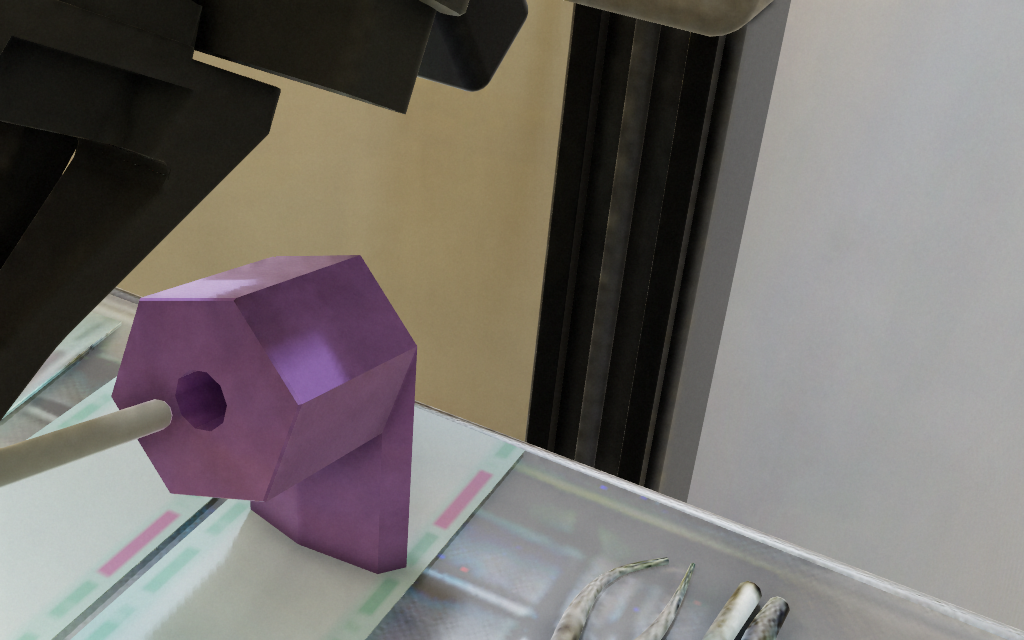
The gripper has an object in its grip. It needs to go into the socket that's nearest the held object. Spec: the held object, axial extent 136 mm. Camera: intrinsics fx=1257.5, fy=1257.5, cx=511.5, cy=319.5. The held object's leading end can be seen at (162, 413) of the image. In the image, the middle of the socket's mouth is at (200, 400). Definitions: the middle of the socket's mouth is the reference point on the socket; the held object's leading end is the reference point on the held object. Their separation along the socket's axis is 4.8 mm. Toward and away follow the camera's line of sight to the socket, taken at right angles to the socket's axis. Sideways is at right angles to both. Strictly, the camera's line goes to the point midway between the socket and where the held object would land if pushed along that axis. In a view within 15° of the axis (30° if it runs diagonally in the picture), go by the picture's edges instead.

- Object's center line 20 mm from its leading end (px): (74, 443)
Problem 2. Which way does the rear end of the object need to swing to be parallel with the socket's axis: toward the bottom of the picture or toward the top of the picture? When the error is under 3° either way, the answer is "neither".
Down
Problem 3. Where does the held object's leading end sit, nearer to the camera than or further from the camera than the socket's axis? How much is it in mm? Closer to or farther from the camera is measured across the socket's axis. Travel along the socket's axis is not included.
Further, 5 mm
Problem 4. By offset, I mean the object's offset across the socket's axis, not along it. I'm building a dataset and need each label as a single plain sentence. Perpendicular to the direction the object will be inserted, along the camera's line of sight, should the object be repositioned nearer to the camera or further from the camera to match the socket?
It should be repositioned nearer to the camera.
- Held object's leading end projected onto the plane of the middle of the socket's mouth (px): (180, 405)
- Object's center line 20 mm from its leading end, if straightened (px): (77, 450)
